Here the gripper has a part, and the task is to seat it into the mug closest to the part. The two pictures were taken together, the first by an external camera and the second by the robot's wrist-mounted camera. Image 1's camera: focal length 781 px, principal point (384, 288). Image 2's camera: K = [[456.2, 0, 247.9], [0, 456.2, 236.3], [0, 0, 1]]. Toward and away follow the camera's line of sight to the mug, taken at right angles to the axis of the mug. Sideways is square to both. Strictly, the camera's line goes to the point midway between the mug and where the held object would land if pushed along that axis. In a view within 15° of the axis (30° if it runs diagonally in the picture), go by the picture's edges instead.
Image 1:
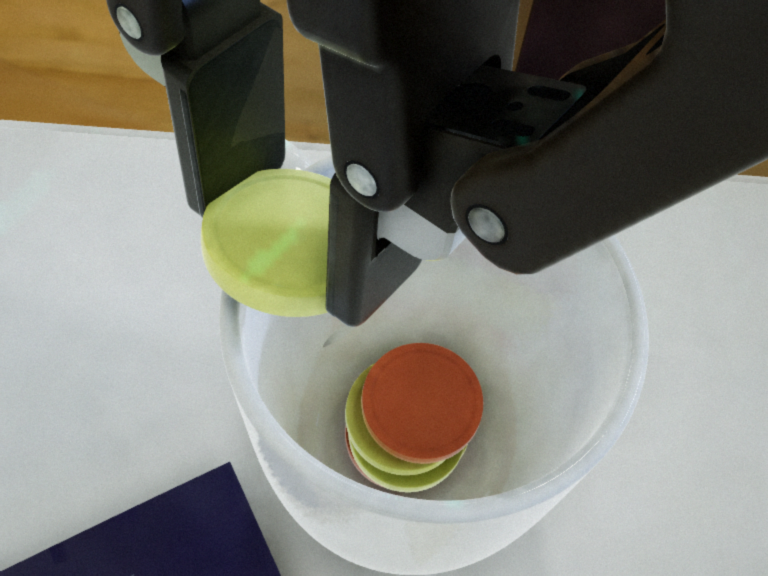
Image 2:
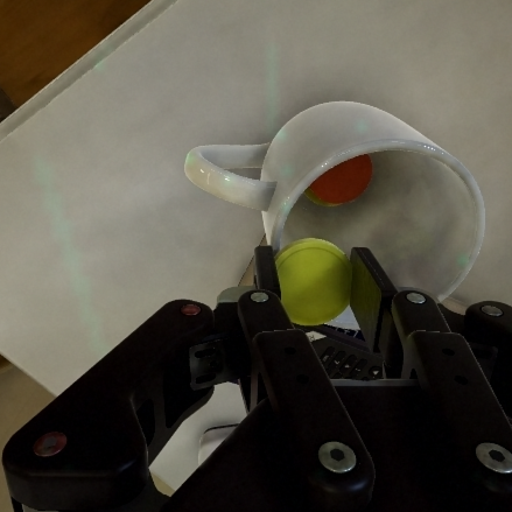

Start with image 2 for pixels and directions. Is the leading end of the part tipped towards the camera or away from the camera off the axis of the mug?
Away
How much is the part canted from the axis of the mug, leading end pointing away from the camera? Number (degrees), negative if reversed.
13.3
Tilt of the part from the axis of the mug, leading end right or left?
Left
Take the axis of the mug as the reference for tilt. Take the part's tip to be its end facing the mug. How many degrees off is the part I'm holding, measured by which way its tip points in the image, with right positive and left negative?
-5.4°
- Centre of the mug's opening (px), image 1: (435, 302)
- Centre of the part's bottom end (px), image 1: (290, 249)
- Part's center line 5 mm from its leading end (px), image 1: (292, 231)
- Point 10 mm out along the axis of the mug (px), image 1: (441, 277)
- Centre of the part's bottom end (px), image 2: (309, 279)
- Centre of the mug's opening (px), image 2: (378, 246)
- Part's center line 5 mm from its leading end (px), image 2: (311, 284)
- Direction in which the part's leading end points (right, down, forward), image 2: [-0.04, -0.23, 0.97]
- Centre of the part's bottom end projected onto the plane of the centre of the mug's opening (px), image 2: (306, 272)
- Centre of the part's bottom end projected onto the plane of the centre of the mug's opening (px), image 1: (292, 263)
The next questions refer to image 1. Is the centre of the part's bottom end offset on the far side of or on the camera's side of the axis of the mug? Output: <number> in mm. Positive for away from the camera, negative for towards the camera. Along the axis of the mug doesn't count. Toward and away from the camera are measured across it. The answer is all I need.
7
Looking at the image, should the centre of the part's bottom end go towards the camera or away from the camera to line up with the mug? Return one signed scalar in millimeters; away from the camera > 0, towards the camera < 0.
-7
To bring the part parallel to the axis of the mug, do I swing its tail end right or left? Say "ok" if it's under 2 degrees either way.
Left
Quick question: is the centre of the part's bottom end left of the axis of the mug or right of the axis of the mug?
Left
